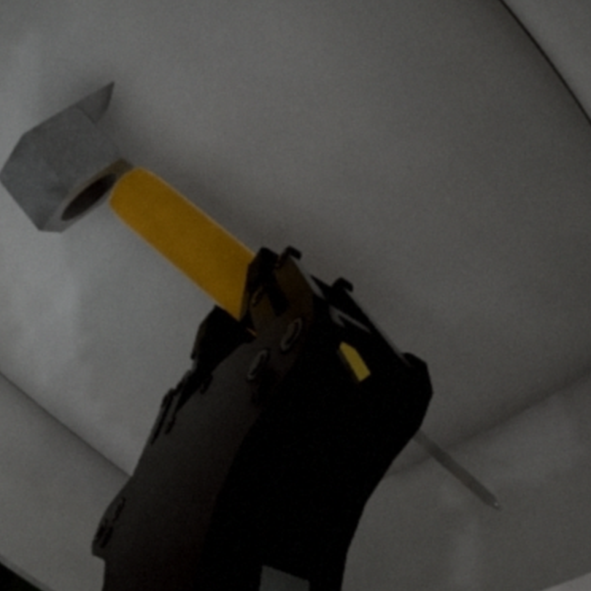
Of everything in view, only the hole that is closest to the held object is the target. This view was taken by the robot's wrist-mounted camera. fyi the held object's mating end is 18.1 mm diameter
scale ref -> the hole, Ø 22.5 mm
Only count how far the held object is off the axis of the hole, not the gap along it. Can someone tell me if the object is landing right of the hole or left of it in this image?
It's landing right of it.
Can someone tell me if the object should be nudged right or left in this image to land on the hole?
It should be nudged left.
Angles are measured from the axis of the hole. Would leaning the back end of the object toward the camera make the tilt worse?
Yes
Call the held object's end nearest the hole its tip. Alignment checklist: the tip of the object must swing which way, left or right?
right
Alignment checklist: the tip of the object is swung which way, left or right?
left
